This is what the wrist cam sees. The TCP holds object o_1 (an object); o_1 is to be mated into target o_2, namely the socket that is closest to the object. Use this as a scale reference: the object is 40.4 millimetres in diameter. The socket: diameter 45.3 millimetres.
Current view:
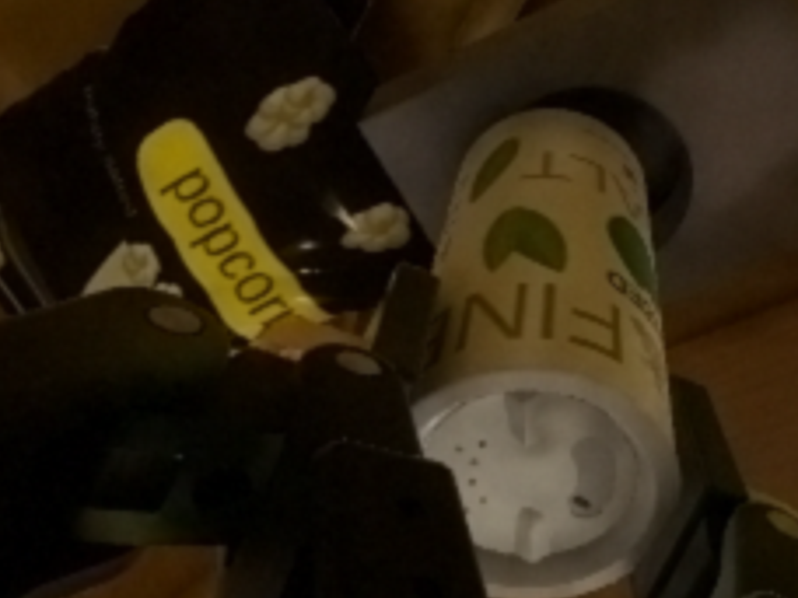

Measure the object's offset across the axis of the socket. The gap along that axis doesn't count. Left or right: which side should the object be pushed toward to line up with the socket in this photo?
right
